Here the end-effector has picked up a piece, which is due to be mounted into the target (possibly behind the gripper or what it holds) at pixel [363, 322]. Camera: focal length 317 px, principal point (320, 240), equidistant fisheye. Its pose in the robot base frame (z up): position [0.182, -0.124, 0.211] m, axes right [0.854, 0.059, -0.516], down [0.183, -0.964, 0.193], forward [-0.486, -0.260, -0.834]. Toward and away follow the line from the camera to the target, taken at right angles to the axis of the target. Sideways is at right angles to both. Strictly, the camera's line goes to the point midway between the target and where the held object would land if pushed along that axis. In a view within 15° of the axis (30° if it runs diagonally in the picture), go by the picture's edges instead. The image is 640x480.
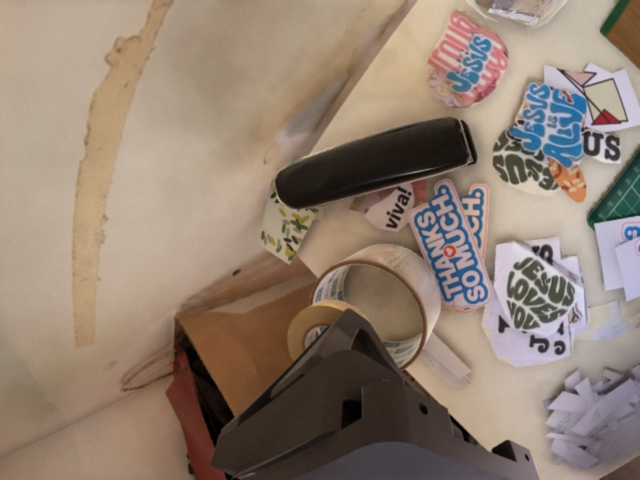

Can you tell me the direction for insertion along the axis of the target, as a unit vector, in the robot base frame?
[0.00, 0.00, -1.00]
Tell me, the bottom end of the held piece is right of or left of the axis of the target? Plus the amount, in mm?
left, 3.9 mm
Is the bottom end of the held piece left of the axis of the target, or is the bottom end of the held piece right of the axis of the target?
left
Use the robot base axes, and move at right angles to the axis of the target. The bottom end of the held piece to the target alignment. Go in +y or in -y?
-y
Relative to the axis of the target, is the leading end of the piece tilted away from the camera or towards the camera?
away
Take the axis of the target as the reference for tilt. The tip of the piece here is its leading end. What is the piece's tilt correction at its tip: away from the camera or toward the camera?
The tip needs 8° toward the camera.
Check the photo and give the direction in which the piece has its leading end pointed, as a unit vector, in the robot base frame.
[-0.07, -0.13, -0.99]
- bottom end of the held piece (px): (335, 340)
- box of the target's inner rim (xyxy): [312, 264, 422, 372]
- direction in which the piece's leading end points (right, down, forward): [0.44, -0.08, 0.89]
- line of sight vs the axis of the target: 35 degrees
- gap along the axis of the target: 30.6 mm
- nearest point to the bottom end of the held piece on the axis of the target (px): (340, 344)
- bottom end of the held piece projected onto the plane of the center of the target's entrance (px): (358, 318)
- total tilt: 8 degrees
